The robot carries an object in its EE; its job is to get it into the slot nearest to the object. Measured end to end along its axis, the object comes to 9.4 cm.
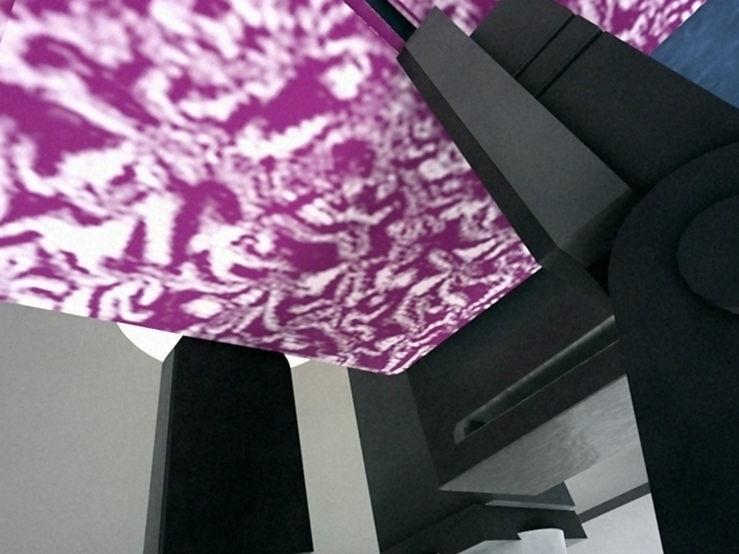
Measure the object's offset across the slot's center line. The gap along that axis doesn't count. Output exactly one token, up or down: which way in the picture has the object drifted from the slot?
up

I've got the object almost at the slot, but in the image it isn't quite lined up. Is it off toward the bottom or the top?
top

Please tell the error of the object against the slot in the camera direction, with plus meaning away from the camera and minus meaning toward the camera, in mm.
+18.5 mm

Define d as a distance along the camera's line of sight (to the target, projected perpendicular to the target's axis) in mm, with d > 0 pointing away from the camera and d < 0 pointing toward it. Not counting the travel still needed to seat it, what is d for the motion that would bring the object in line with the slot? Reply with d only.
-18.5

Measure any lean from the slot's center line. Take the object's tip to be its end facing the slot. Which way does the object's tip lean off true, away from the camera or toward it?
Away

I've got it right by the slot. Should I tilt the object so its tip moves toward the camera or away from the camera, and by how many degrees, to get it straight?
Tip toward the camera, 6°

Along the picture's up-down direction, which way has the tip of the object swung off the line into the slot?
Upward

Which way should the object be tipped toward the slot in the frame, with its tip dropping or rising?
dropping
